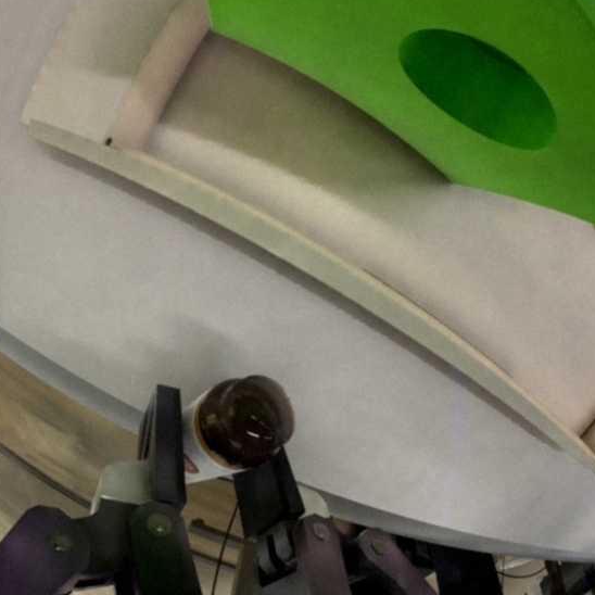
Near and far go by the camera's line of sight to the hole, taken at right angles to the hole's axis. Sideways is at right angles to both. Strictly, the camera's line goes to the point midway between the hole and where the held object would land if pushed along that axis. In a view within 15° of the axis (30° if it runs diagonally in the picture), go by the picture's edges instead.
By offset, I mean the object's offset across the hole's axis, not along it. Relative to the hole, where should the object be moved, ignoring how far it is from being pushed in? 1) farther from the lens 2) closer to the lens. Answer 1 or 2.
2
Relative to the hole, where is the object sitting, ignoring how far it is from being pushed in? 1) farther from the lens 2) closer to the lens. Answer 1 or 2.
1
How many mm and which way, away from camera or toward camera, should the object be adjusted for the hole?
10.6 mm toward the camera.
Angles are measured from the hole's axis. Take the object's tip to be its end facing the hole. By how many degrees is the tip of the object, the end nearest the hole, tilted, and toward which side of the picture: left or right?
16° to the right
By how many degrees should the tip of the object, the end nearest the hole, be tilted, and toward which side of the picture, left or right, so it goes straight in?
16° to the left
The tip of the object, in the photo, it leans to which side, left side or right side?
right
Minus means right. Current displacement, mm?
1.6 mm
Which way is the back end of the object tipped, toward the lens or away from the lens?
Away from the lens
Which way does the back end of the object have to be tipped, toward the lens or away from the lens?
Toward the lens
